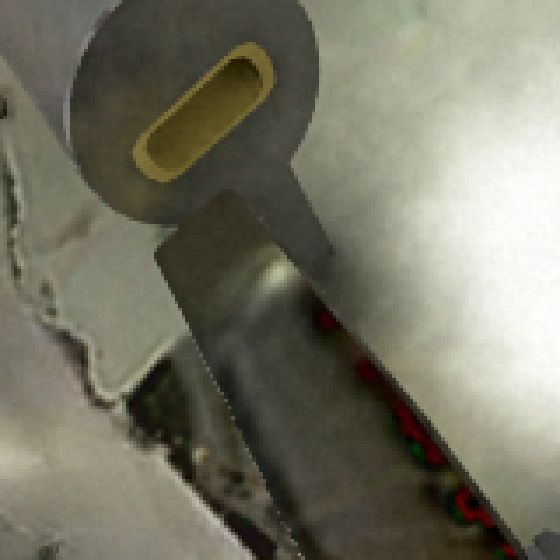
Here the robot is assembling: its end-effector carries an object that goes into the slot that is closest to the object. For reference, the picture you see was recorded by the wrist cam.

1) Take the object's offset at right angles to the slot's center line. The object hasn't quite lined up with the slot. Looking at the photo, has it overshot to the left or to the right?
It has overshot to the left.
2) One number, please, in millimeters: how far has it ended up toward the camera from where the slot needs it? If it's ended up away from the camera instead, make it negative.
-12.7 mm
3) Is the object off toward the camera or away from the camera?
away from the camera
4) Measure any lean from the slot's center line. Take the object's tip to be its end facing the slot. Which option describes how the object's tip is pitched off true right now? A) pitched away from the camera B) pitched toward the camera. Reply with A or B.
A
